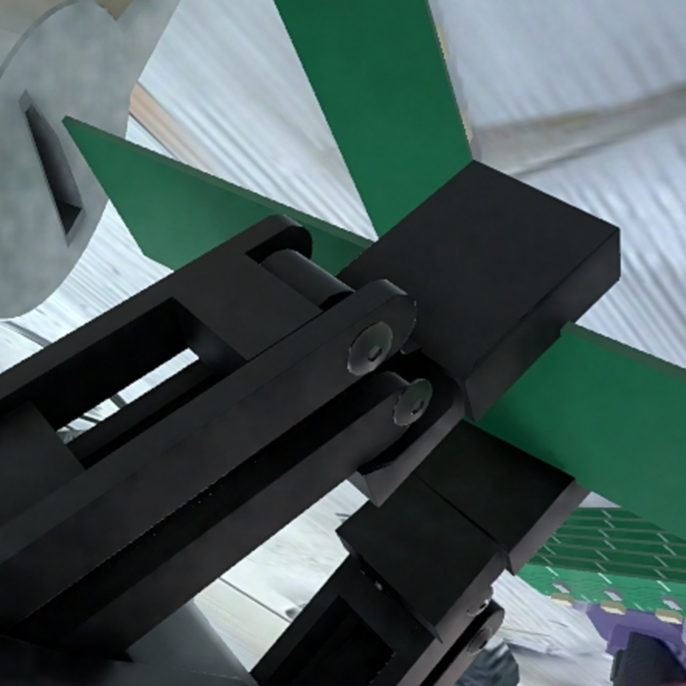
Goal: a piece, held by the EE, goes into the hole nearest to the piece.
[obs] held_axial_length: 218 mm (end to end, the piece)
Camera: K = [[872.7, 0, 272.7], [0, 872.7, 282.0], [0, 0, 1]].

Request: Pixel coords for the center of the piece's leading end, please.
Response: (111, 186)
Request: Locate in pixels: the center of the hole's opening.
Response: (56, 166)
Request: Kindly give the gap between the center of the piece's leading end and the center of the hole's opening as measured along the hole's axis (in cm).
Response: 0.99 cm
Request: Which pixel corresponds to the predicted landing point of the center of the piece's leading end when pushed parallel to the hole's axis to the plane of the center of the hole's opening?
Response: (57, 167)
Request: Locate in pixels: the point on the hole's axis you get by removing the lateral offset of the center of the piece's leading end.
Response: (111, 184)
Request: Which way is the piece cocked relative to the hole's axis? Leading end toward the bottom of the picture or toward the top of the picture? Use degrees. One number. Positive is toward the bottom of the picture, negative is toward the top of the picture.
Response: -4.3
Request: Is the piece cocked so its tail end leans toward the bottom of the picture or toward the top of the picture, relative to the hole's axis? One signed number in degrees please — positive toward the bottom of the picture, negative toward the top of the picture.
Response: 4.3
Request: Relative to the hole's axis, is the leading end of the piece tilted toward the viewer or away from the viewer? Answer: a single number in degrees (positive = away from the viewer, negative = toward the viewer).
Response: 27.8
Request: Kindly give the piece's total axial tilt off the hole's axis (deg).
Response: 28.1 degrees
